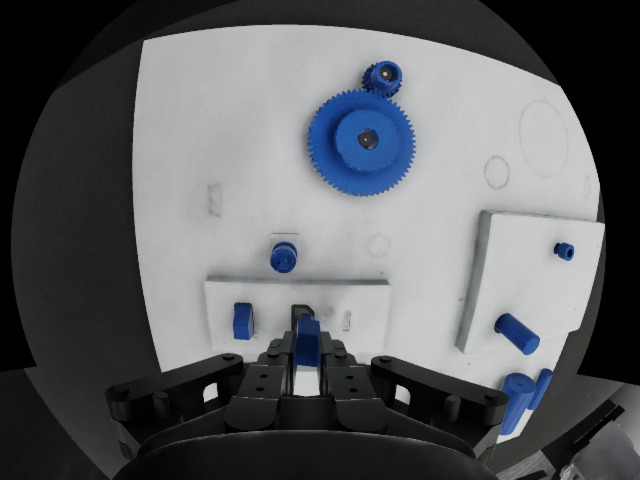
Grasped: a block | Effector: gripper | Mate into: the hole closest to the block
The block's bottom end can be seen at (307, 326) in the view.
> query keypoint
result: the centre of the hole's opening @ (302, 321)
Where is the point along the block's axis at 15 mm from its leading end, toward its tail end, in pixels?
(306, 338)

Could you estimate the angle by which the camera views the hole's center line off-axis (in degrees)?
29

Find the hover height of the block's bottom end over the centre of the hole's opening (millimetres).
2.6

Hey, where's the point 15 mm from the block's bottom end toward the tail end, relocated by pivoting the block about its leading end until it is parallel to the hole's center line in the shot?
(307, 338)

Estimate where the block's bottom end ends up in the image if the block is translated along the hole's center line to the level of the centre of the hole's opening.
(306, 324)

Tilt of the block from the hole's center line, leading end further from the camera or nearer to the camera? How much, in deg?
0°

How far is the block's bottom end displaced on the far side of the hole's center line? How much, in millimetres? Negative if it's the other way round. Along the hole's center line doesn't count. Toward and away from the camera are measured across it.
2.0

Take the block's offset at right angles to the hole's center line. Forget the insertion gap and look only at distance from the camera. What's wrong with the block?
Too far from the camera.

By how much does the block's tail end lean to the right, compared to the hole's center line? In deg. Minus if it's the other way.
-1
